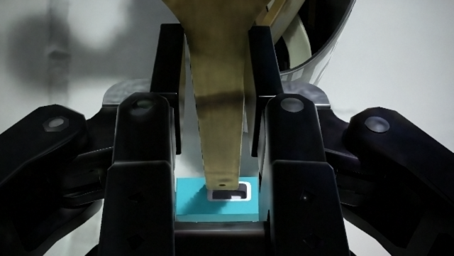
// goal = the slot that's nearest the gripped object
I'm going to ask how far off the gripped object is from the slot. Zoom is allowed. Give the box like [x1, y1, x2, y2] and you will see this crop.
[150, 130, 250, 230]
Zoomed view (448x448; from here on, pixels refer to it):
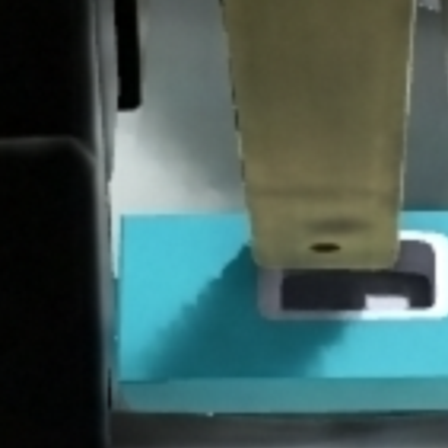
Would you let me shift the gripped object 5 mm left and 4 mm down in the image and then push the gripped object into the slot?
No. That move goes the wrong way. Shift the gripped object 5 mm right and 4 mm down in the image. Then push it straight in.
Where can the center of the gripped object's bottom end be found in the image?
(325, 246)
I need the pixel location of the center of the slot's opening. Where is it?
(355, 274)
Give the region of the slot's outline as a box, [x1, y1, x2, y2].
[274, 238, 436, 311]
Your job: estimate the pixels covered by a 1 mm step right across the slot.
6.3
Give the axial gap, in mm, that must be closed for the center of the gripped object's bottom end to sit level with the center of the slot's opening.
Unclear from nearly end-on: about 0 to 29 mm. A look from the side would settle it.
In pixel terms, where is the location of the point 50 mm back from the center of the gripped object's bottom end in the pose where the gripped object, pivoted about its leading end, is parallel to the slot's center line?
(319, 153)
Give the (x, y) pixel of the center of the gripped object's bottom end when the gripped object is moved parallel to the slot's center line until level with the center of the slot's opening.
(325, 250)
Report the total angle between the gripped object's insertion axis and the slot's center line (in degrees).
1°
